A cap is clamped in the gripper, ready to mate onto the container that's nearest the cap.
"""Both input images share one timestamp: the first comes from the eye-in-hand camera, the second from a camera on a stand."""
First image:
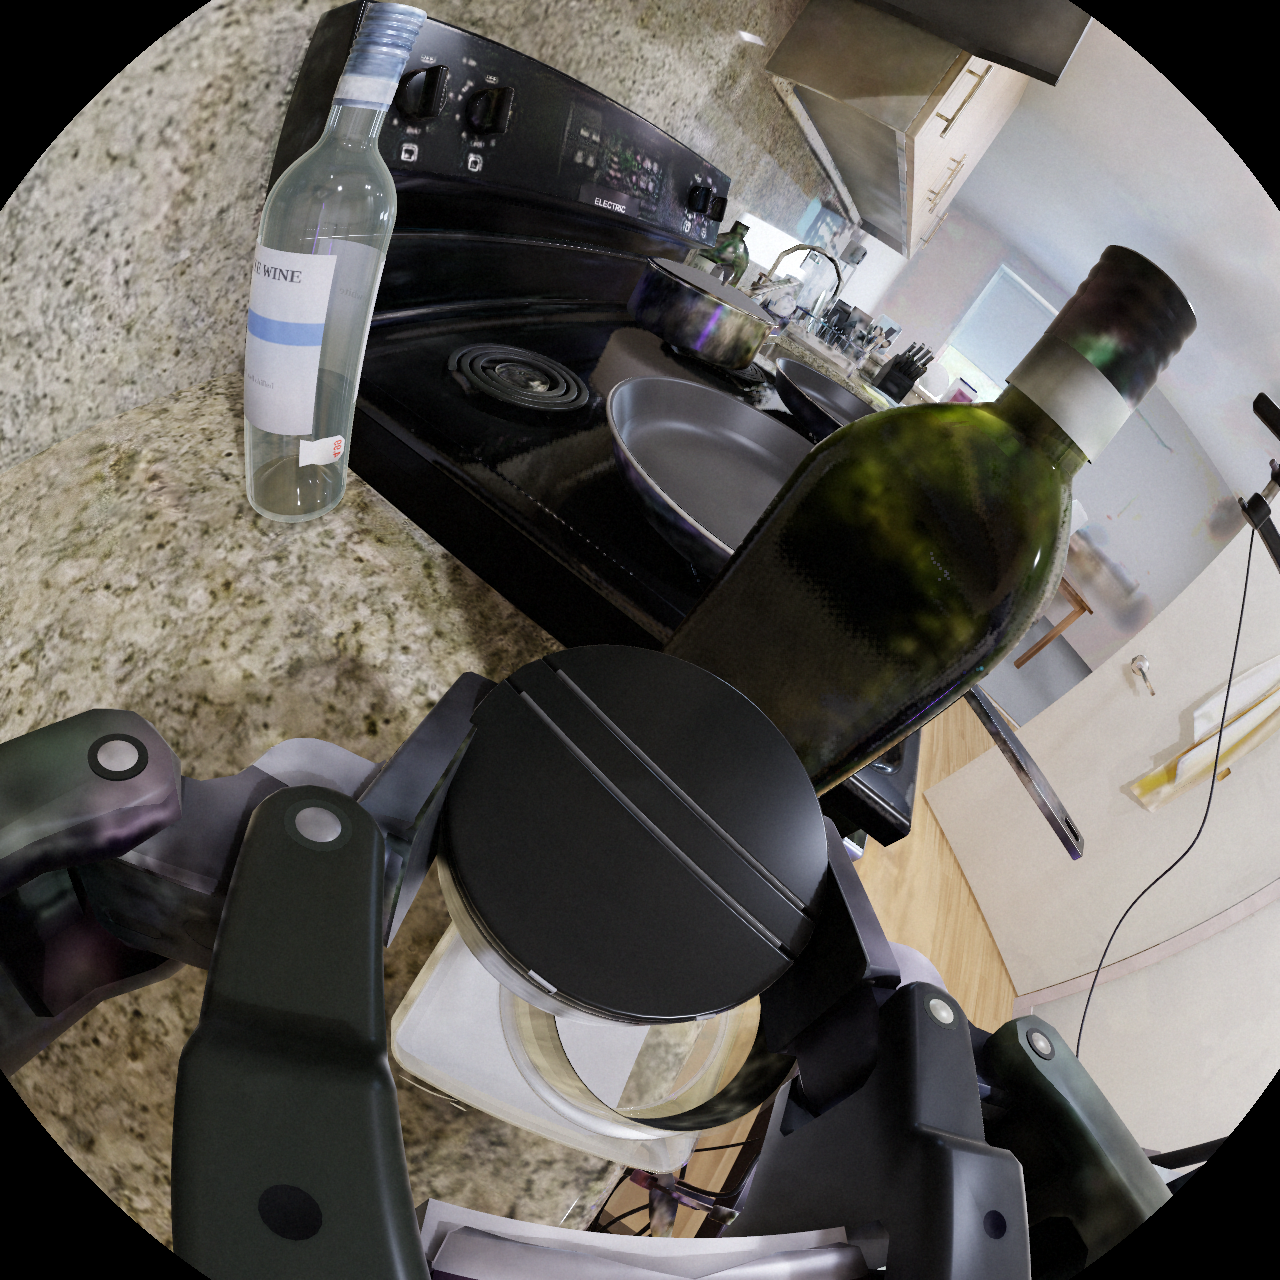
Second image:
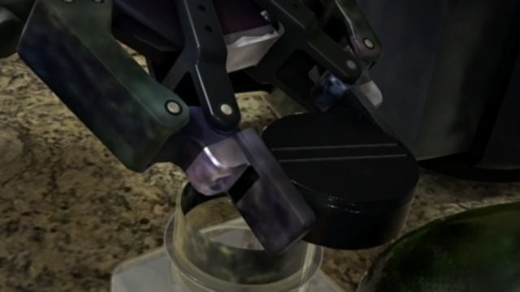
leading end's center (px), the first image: [613, 854]
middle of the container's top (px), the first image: [697, 993]
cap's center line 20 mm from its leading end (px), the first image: [664, 806]
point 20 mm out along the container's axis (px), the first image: [773, 980]
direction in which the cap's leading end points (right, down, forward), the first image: [-0.37, 0.63, 0.68]
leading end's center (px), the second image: [327, 199]
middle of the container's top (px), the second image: [249, 203]
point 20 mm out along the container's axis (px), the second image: [256, 156]
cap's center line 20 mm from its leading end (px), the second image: [340, 152]
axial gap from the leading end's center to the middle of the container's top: 3 mm
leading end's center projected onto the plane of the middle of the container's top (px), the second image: [326, 205]
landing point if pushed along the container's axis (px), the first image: [607, 859]
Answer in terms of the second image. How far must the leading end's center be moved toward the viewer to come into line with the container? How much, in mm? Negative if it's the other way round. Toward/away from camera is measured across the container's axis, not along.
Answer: 7
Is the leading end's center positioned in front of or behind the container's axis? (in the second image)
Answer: behind
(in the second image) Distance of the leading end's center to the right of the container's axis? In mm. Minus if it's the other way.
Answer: 27
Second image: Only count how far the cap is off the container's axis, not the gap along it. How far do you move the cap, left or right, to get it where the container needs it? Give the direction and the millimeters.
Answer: 27 mm left
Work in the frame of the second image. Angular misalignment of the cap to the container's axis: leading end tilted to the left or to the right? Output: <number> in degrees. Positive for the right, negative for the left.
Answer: -2
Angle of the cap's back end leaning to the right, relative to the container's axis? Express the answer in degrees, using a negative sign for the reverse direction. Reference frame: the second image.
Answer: 2
